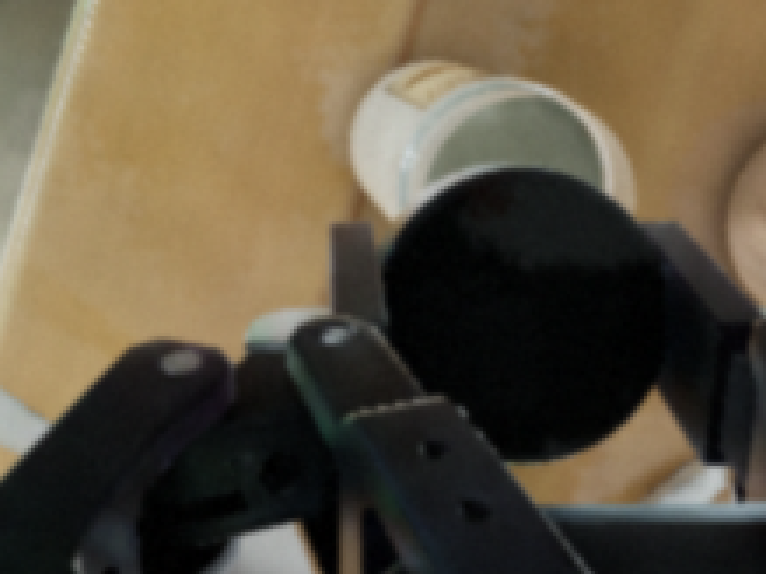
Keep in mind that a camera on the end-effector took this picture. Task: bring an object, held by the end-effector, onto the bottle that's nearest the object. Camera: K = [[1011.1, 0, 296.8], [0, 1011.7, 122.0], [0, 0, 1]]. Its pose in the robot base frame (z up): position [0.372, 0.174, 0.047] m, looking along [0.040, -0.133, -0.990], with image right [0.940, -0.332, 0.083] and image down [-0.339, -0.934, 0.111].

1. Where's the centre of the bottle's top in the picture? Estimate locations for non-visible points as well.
(509,191)

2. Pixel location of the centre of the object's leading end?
(506,302)

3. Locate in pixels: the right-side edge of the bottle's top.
(602,190)

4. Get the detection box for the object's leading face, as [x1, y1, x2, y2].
[367, 163, 644, 440]

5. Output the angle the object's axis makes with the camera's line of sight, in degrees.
15°

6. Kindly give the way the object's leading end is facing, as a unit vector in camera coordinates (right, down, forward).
[0.00, -0.01, 1.00]

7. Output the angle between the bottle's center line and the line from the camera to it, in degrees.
19°

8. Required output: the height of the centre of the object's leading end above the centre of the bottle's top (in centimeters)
3.60 cm

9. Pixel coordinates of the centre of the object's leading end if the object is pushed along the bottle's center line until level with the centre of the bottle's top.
(453,249)

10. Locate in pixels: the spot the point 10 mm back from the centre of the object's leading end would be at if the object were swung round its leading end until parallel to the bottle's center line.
(525,320)

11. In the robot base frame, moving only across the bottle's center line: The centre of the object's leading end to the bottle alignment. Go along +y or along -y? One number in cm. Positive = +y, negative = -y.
0.72

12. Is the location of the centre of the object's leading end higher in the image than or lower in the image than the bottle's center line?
lower

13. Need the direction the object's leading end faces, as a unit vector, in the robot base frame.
[0.04, -0.13, -0.99]

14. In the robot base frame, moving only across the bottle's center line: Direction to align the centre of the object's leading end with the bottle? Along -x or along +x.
+x

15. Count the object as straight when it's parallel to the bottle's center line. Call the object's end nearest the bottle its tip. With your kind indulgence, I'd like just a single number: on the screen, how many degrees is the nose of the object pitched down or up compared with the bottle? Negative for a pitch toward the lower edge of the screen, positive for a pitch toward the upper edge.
-6°

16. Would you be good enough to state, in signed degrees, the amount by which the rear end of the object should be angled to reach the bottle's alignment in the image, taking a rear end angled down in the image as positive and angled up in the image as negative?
+6°

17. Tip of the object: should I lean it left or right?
Left.

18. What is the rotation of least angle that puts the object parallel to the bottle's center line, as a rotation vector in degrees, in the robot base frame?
[7, 2, 0]

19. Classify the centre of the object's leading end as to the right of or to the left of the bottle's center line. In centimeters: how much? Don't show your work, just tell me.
left, 1.09 cm

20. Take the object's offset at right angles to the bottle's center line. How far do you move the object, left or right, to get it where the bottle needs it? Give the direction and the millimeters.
10.9 mm right

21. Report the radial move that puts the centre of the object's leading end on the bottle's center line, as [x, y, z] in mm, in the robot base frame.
[14.1, 7.2, 0.0]
